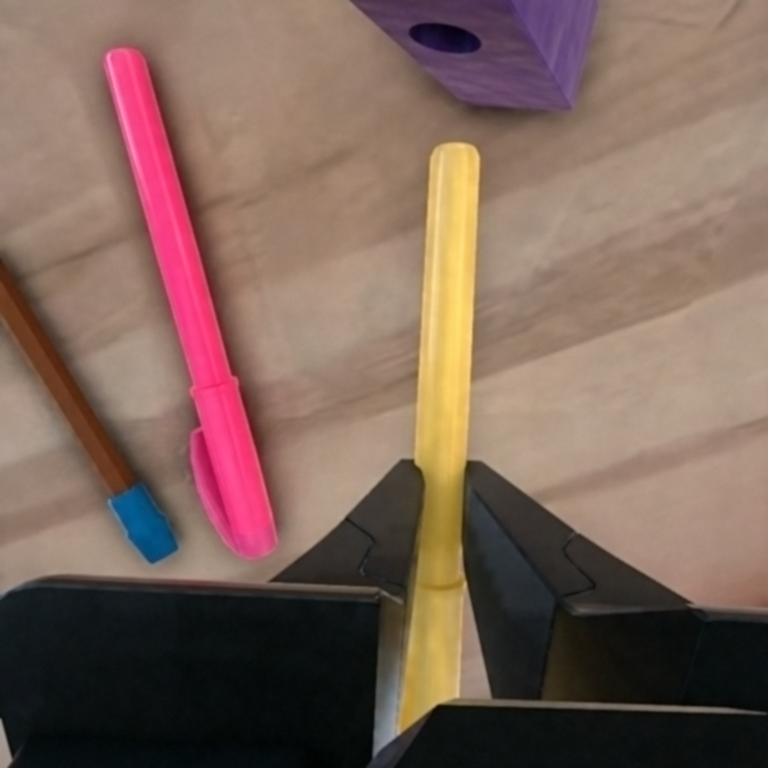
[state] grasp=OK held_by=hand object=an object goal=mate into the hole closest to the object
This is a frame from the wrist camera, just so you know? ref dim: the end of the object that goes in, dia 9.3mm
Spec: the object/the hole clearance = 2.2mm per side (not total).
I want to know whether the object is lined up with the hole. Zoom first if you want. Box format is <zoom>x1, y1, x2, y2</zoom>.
<zoom>270, 0, 650, 380</zoom>
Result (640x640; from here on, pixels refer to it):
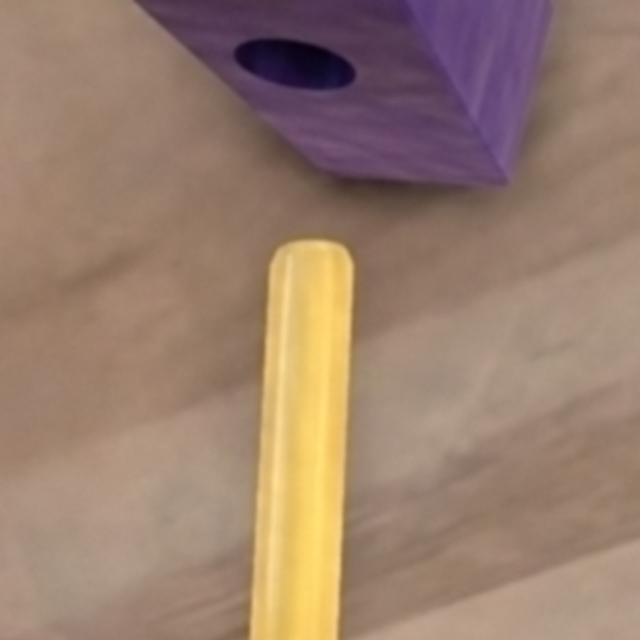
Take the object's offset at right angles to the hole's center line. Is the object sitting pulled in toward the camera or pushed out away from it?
Pulled in toward the camera, 4.2 mm.
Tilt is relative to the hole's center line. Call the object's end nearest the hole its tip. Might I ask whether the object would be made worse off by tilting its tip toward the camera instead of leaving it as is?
No
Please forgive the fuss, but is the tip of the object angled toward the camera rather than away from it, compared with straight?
No
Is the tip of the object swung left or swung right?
It's swung left.
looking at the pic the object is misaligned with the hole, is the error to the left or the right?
to the right
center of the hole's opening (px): (294, 65)
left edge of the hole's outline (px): (232, 54)
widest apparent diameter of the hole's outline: 126 px
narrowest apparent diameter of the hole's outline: 47 px
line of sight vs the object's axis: 71.6°
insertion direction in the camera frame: [0.18, -0.95, -0.25]
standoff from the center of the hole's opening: 19.1 mm
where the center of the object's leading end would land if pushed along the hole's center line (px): (351, 61)
